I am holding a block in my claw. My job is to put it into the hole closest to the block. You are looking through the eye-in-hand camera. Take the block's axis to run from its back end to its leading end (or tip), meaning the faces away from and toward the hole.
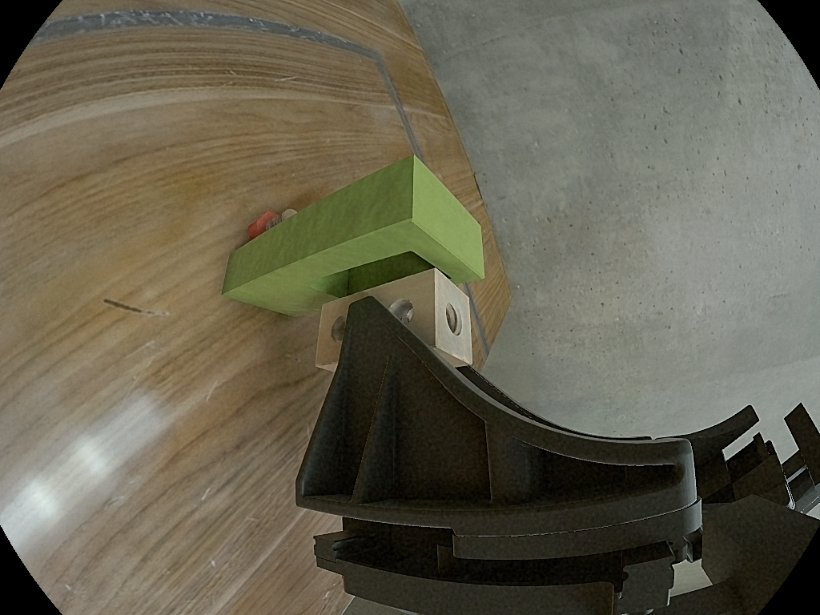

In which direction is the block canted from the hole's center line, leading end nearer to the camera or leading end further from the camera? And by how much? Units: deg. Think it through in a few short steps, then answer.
Leading end at (392, 300)
10 mm back along its center line: (391, 321)
If it were straight, that would be at (391, 322)
The difference has a component of 0.8 px nearer to the camera
At about 0.55 px/mm, that's 0.8 / 0.55 = 1.5 mm
Its back end leans asin(1.5 / 10) = 9° that way, so its leading end points further from the camera
Answer: 9 degrees further

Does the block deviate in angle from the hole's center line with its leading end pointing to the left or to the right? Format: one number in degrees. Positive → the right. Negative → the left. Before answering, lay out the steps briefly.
Leading end at (392, 300)
10 mm back along its center line: (391, 321)
If it were straight, that would be at (391, 322)
The difference has a component of 0.3 px to the left
At about 2.32 px/mm, that's 0.3 / 2.32 = 0.1 mm
Its back end leans asin(0.1 / 10) = 1° that way, so its leading end points to the right
Answer: +1

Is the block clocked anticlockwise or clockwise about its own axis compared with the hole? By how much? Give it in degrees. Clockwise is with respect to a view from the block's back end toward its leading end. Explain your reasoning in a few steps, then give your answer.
Across its leading end, its midline runs from (343, 314) to (454, 283)
Matched to the hole, that would run from (343, 314) to (454, 282)
So it's rolled about 0°
Answer: 0 degrees

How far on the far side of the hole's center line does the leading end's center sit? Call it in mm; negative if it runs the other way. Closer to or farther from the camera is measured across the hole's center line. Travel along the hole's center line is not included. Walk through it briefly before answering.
Leading end at (392, 300), hole at (372, 280)
Gap along the axis ≈ 7.6 mm
Pushed straight in, it lands at (392, 284)
Its miss has a component of 2.3 px further from the camera
Scale that way ≈ 0.79 px/mm
Offset = 2.3 / 0.79 = 2.9 mm
Answer: +2.9

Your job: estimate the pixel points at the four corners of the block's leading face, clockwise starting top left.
(321, 303), (435, 266), (469, 297), (362, 323)

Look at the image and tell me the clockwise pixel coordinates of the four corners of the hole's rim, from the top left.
(301, 283), (411, 250), (452, 278), (347, 300)

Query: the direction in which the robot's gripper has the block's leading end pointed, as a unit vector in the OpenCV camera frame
[0.02, -0.91, 0.41]

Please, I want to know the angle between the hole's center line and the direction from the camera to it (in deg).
69

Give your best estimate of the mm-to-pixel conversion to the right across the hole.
2.3

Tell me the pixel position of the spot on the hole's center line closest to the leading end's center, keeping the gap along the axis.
(371, 297)

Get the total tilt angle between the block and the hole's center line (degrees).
8
